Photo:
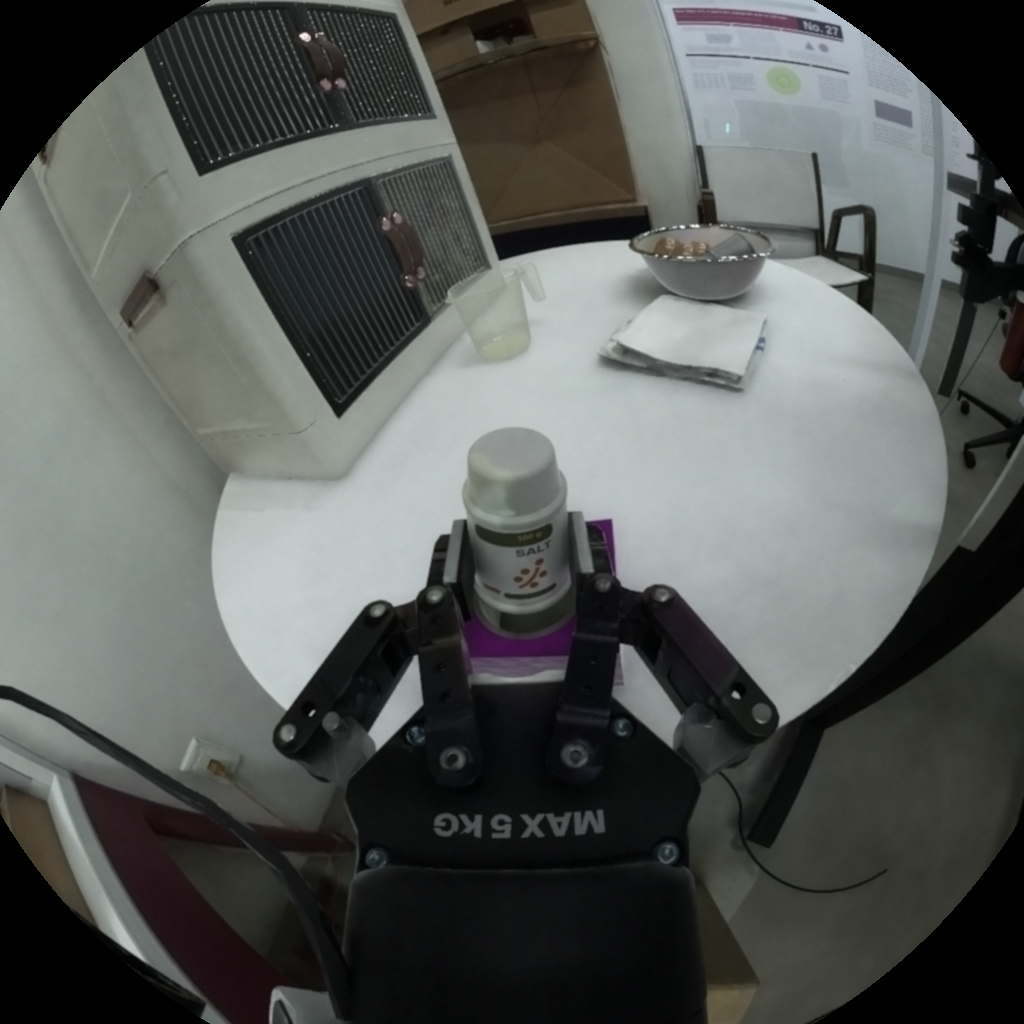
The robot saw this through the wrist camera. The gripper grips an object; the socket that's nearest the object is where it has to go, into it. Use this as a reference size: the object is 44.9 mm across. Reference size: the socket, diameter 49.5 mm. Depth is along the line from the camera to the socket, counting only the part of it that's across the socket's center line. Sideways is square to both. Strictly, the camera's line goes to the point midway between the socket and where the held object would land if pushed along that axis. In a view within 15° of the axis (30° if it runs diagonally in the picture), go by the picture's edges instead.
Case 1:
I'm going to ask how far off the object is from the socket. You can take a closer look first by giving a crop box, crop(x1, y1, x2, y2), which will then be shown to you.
crop(370, 410, 660, 700)
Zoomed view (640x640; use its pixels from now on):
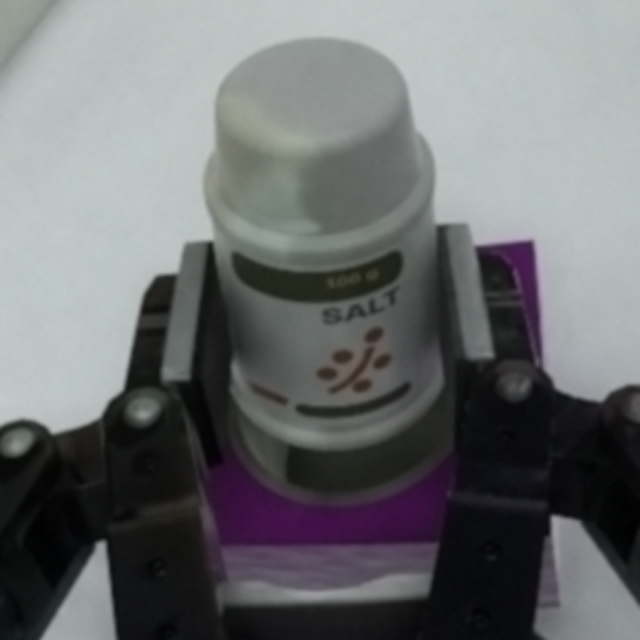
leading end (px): (337,359)
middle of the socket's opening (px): (348,385)
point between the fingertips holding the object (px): (327,271)
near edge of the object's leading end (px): (379,445)
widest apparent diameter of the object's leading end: 220 px
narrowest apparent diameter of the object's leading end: 172 px
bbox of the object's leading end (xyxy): [228, 280, 447, 452]
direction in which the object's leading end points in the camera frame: [0.08, 0.73, 0.68]
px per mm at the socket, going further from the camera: 3.9
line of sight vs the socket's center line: 33.3°
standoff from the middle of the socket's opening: 9.7 mm
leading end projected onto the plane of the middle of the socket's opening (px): (348,383)
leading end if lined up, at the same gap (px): (337,361)
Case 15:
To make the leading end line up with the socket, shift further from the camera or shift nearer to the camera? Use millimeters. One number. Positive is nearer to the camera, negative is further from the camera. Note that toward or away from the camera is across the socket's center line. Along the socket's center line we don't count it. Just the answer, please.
+0.3
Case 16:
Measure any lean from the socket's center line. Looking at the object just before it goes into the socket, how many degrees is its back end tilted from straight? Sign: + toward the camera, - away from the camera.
-1.7°
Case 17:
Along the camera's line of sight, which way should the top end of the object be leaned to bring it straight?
Toward the camera
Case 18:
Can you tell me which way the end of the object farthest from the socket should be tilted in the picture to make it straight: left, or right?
Left
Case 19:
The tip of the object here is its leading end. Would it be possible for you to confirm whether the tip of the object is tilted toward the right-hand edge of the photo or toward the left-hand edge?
It is tilted toward the left-hand edge.
